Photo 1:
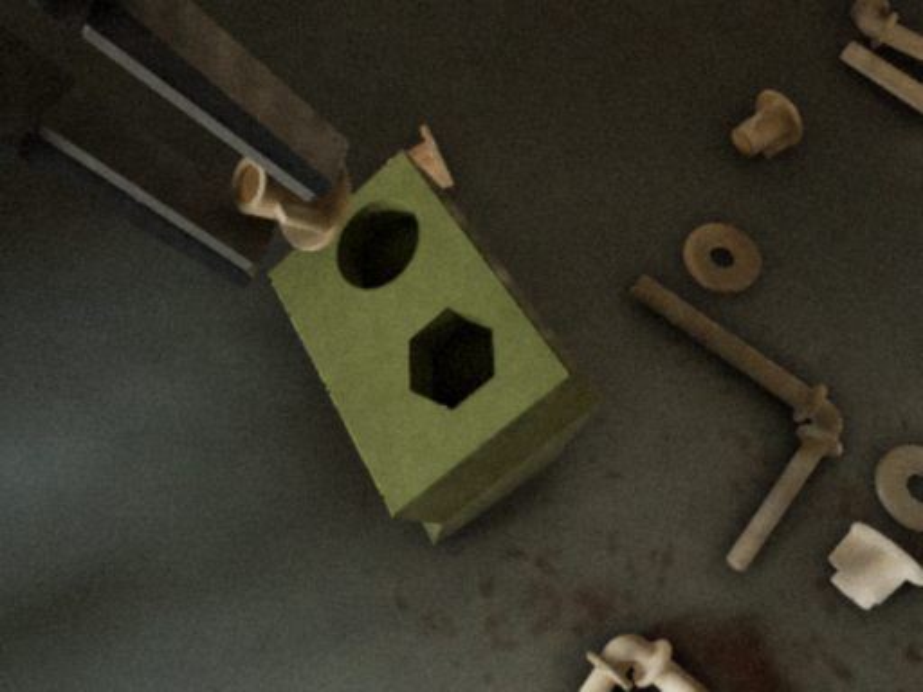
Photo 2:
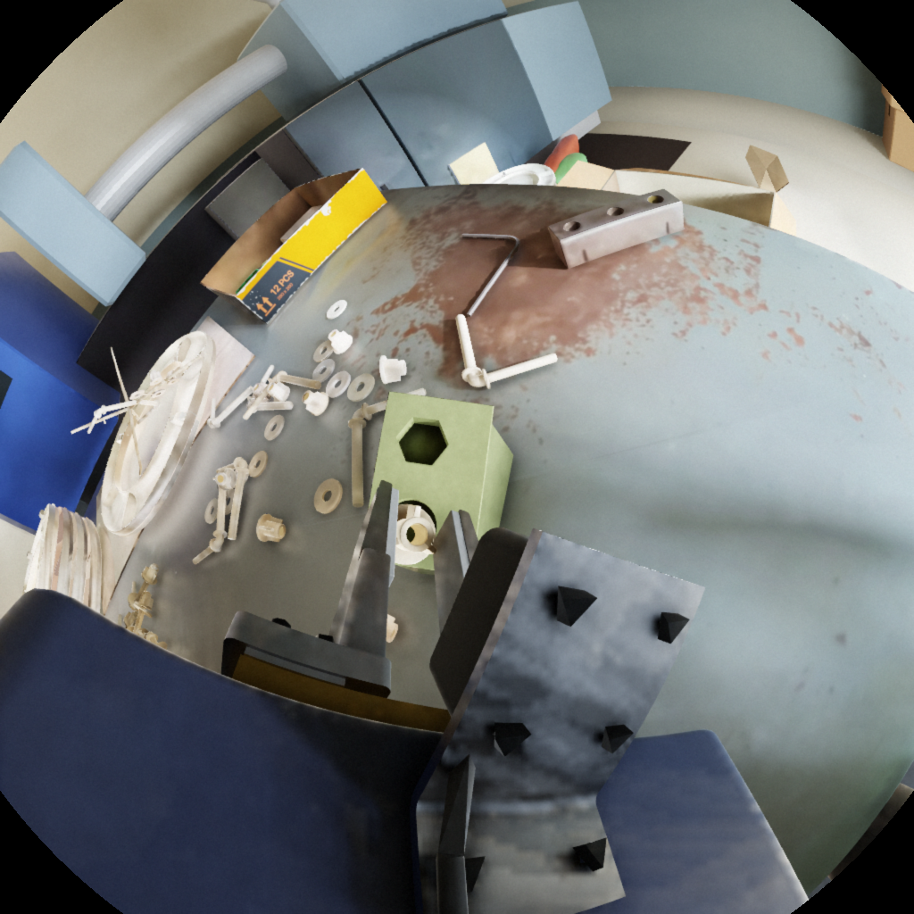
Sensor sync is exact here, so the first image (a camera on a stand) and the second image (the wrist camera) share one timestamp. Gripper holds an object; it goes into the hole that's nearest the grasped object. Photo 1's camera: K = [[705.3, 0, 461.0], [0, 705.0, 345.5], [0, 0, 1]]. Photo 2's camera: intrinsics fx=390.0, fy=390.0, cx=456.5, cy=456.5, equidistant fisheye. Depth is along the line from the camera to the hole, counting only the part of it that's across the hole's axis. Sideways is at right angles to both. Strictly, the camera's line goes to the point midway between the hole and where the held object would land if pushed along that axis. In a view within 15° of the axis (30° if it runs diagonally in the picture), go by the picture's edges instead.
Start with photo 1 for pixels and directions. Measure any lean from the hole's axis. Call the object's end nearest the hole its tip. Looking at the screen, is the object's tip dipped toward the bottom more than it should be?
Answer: No
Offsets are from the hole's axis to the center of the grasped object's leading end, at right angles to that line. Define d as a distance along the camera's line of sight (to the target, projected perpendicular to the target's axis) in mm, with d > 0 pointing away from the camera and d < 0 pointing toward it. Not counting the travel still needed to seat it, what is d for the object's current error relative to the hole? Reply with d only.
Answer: 4
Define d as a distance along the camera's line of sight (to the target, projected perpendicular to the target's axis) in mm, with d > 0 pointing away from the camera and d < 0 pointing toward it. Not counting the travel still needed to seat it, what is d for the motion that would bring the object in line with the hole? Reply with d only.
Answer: -4
